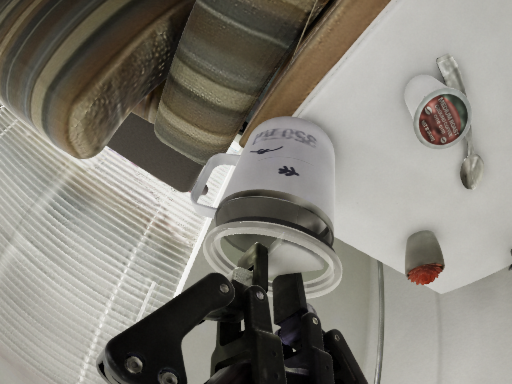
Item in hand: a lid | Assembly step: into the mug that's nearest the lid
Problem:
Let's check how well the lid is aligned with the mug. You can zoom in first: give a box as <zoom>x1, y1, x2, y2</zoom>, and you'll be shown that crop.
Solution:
<zoom>160, 70, 420, 330</zoom>
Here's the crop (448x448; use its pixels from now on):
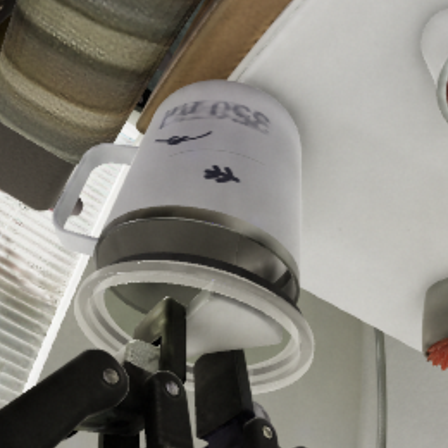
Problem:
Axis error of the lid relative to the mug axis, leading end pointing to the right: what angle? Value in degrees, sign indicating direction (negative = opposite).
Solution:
2
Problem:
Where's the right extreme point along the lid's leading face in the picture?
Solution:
[299, 348]
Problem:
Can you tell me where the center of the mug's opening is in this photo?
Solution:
[193, 287]
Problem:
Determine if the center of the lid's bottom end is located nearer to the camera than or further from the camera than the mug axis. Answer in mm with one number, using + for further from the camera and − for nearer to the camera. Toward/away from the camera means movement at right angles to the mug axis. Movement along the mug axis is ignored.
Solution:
-5.4
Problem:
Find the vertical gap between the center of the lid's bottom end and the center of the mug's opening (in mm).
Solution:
18.6
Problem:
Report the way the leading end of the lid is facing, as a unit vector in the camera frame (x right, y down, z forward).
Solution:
[0.27, -0.67, 0.69]
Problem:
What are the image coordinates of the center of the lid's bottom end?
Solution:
[194, 324]
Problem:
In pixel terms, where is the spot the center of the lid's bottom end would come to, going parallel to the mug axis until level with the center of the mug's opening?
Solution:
[204, 283]
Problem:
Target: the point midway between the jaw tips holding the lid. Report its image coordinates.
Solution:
[189, 333]
